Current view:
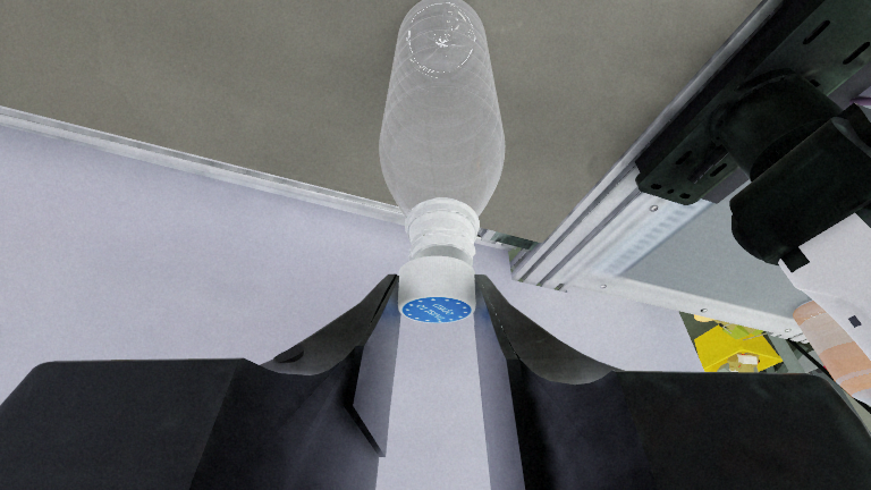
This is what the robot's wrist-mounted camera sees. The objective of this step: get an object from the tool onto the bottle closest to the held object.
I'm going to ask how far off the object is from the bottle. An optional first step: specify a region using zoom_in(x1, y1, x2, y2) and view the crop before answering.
zoom_in(340, 210, 490, 360)
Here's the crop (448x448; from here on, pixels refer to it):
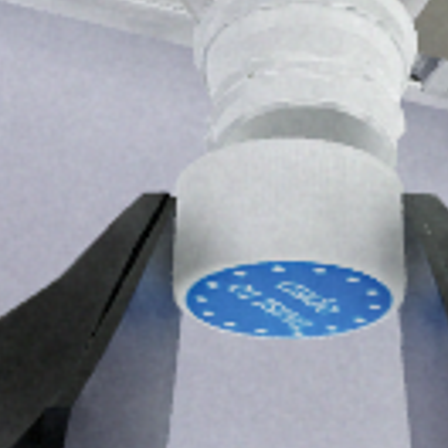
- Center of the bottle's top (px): (304, 159)
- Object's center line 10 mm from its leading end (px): (288, 262)
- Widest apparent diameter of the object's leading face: 228 px
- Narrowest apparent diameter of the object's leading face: 103 px
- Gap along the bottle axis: 4 mm
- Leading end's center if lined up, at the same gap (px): (304, 181)
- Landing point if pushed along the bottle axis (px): (289, 171)
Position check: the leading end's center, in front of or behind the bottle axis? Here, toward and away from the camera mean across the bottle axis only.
Behind
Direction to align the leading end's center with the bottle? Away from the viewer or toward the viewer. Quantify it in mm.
3 mm toward
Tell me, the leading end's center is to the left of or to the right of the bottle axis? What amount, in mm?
2 mm left
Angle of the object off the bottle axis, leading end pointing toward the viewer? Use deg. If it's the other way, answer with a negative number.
+8
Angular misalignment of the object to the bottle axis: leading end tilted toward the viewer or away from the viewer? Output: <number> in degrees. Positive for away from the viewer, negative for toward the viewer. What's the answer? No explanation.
-8
